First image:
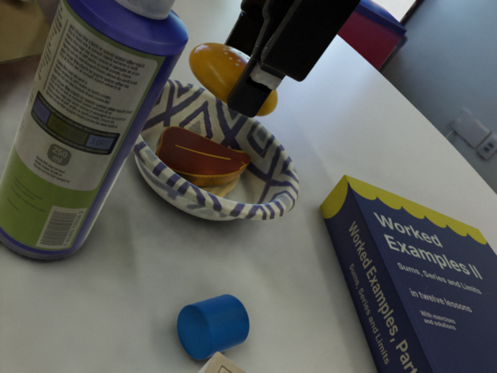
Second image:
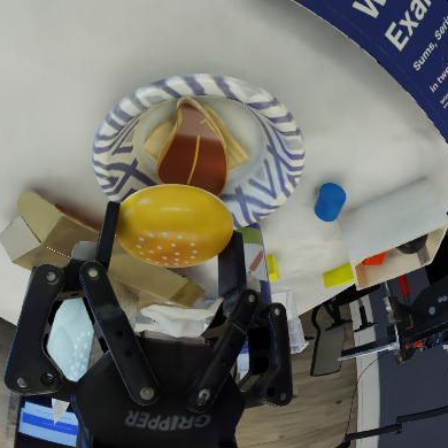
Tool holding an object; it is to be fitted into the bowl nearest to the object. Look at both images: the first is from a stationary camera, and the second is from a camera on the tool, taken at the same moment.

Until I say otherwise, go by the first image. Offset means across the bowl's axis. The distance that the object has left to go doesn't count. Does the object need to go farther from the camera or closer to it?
Closer to the camera, by 13.0 mm.

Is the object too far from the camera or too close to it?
Too far from the camera, by 13.0 mm.

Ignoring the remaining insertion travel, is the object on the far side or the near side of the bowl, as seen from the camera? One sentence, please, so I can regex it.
It is on the far side.

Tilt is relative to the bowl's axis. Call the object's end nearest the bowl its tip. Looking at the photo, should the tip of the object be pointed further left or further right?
It should be pointed further right.

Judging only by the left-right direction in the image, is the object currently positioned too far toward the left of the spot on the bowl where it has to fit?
Yes

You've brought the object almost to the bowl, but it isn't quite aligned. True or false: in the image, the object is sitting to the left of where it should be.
True

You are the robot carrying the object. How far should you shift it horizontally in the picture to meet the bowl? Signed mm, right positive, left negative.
+11.3 mm
